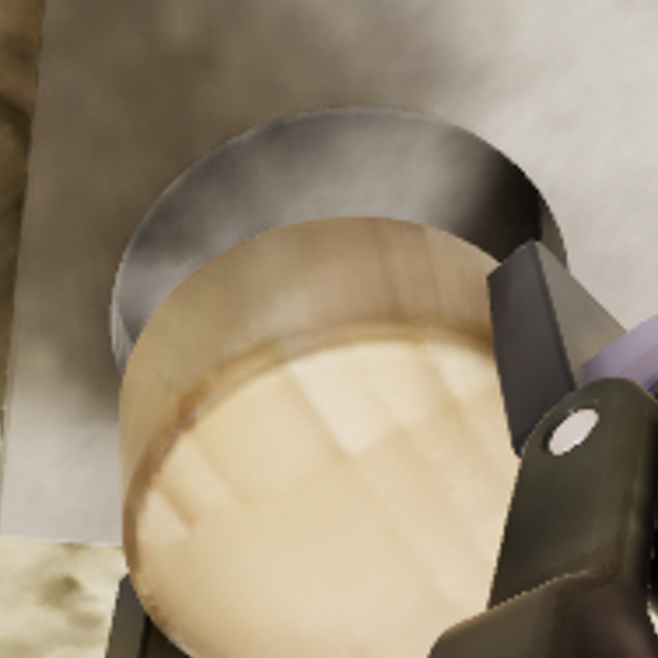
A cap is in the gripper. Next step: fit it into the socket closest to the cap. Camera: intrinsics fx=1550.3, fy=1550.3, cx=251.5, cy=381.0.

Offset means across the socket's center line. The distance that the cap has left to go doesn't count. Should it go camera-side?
Yes.
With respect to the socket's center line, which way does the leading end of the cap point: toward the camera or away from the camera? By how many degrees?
0°
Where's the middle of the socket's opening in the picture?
(342, 319)
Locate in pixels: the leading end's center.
(338, 405)
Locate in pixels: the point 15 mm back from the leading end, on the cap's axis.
(356, 488)
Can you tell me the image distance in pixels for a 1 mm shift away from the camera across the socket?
7.2
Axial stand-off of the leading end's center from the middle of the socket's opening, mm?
9.9 mm
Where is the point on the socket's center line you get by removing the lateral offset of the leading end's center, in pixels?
(354, 367)
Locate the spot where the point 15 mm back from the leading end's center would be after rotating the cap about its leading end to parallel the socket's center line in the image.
(357, 488)
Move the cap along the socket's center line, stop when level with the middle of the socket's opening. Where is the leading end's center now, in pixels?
(327, 357)
